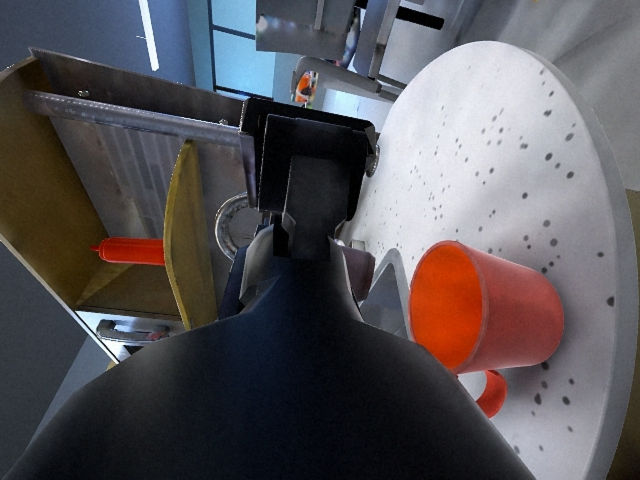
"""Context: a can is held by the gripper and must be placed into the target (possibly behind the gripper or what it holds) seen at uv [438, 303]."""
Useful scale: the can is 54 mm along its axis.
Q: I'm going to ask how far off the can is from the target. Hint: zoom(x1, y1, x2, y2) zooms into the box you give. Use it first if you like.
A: zoom(310, 150, 600, 440)
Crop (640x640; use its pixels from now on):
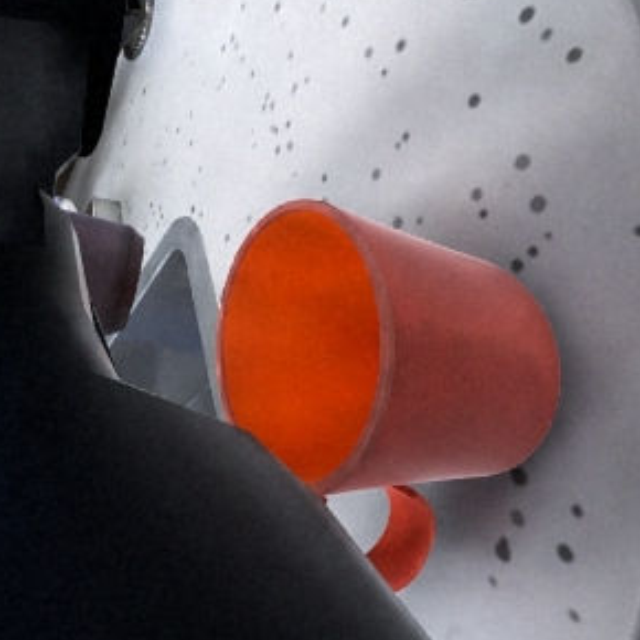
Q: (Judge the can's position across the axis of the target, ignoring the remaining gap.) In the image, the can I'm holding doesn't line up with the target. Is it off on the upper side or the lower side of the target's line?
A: upper
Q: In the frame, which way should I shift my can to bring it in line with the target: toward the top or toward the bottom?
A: bottom
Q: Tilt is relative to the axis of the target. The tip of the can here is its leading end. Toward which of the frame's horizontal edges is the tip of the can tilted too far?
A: Toward the bottom edge
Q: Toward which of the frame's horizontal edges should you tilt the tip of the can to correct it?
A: Toward the top edge
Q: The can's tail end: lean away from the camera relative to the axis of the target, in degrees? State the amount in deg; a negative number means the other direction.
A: 14
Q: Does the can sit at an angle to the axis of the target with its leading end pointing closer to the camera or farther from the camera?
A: Closer
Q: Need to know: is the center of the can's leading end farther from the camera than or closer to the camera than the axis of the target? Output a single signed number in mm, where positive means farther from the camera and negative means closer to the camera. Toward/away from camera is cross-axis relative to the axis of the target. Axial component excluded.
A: 28.4
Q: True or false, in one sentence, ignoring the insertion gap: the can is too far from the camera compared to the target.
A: True, it is too far from the camera.
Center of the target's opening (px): (283, 339)
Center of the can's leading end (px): (132, 284)
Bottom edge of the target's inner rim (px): (272, 477)
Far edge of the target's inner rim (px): (220, 328)
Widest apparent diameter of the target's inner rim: 274 px
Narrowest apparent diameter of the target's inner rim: 159 px
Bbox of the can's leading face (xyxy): [120, 234, 145, 334]
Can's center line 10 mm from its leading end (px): (92, 274)
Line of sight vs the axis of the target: 58°
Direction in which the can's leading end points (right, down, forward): [0.97, 0.23, -0.11]
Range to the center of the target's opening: 14.2 cm
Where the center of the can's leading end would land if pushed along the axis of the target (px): (219, 296)
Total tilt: 16°
